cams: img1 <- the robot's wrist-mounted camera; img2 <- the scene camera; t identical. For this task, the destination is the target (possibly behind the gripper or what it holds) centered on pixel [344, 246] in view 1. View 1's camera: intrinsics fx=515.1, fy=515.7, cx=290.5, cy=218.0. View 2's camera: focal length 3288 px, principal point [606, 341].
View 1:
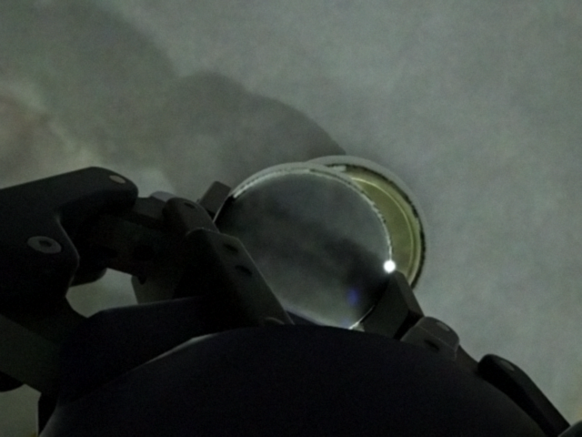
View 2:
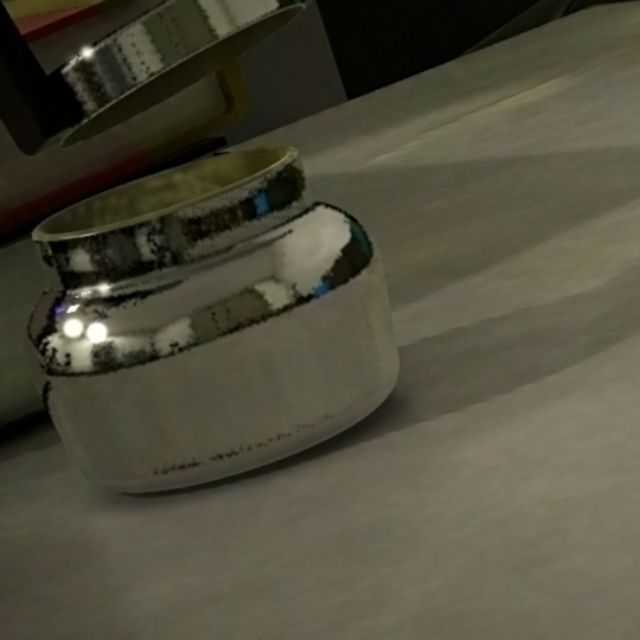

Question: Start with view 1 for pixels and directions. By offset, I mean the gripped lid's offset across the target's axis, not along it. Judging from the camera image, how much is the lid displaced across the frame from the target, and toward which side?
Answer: 18.4 mm toward the left
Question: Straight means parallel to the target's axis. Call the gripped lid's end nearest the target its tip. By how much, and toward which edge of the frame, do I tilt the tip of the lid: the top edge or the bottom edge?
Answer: 17° toward the bottom edge
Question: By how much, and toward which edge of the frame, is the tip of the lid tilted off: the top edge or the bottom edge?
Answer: 17° toward the top edge
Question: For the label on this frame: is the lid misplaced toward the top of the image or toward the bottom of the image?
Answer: Bottom
